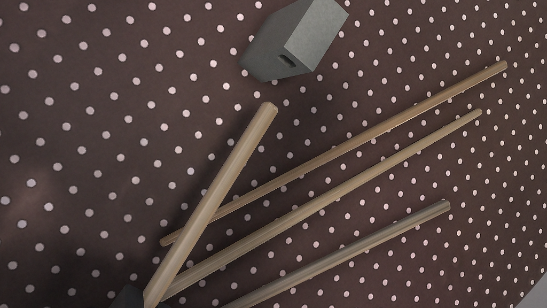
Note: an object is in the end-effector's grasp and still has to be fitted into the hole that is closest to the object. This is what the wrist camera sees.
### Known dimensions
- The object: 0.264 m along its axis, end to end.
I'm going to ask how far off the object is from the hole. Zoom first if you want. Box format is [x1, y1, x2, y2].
[250, 20, 390, 160]
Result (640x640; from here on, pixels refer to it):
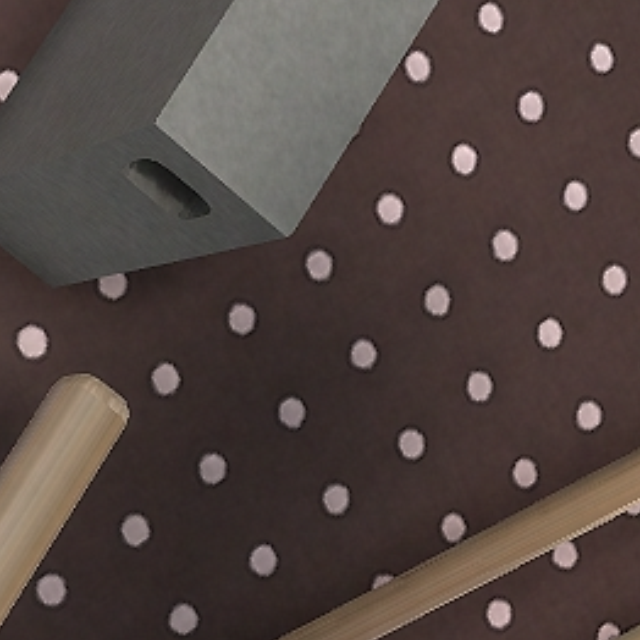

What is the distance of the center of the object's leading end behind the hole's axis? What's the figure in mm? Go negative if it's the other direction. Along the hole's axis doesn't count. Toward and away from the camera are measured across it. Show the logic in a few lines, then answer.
Leading end at [100, 387], hole at [166, 189]
Gap along the axis ≈ 21.8 mm
Pushed straight in, it lands at [226, 189]
Its miss has a component of 33.3 px toward the viewer
Scale that way ≈ 4.11 px/mm
Offset = 33.3 / 4.11 = 8.1 mm
Answer: -8.1

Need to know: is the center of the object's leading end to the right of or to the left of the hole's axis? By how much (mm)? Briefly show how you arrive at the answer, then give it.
Leading end at [100, 387], hole at [166, 189]
Gap along the axis ≈ 21.8 mm
Pushed straight in, it lands at [226, 189]
Its miss has a component of 50.8 px to the right
Scale that way ≈ 10.98 px/mm
Offset = 50.8 / 10.98 = 4.6 mm
Answer: Right, 4.6 mm
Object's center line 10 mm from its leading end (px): [41, 481]
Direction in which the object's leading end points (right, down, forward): [0.51, -0.84, 0.20]
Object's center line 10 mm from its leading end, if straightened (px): [40, 481]
